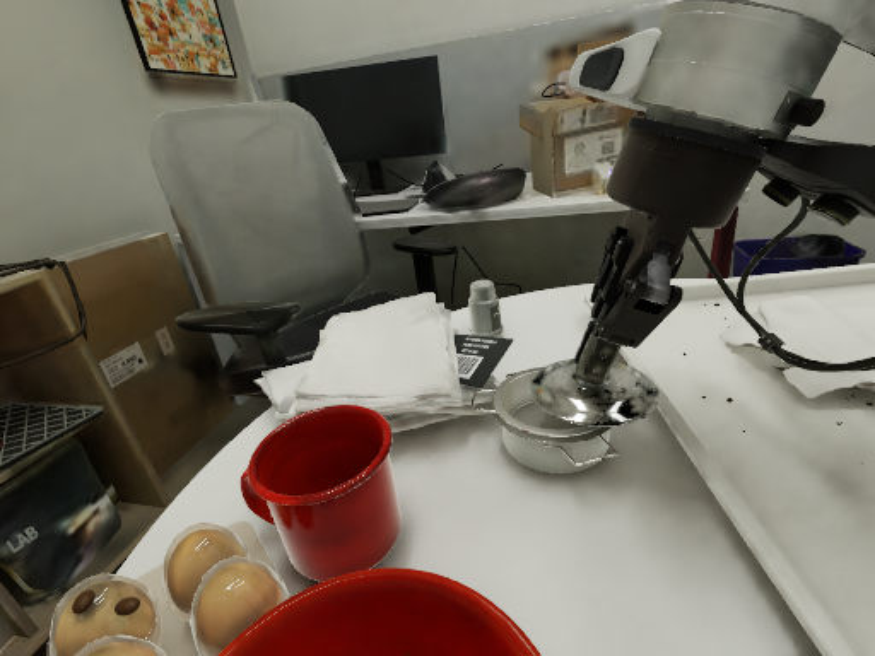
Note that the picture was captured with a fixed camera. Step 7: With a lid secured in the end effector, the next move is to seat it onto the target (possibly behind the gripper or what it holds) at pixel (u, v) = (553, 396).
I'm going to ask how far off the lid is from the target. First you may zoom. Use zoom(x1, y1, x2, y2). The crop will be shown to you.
zoom(450, 230, 810, 590)
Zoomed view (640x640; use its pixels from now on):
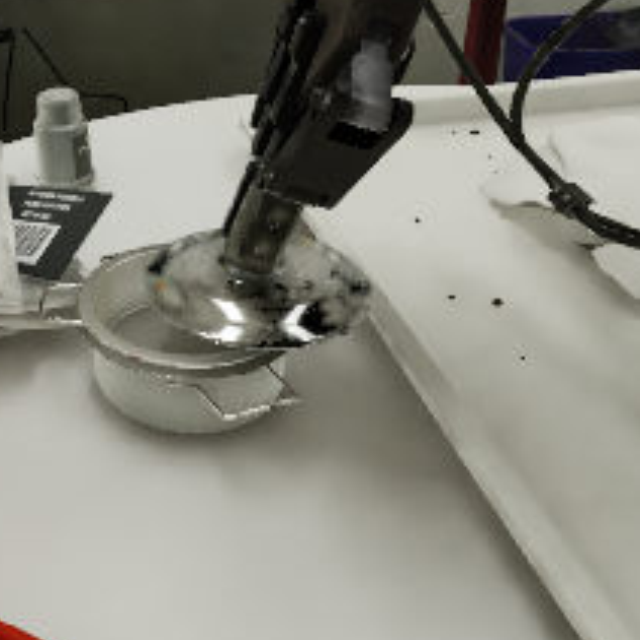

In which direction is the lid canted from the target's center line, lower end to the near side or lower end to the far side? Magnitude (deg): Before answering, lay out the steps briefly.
If it were straight, the lid would be seen about 57° from end-on
It's seen about 57° from end-on
Its upper end leans 57 - 57 = 0°
Answer: 0 deg

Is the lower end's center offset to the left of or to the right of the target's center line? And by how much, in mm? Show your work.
Lower end at (251, 282), target at (184, 296)
Gap along the axis ≈ 10.6 mm
Pushed straight on, it lands at (250, 302)
Its miss has a component of 66.2 px right
Scale that way ≈ 2.3 px/mm
Offset = 66.2 / 2.3 = 28.8 mm
Answer: Right, 28.8 mm
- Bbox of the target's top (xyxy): [76, 241, 300, 365]
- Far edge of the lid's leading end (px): (247, 228)
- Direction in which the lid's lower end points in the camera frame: [0.11, 0.90, 0.41]
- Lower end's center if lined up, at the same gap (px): (184, 276)
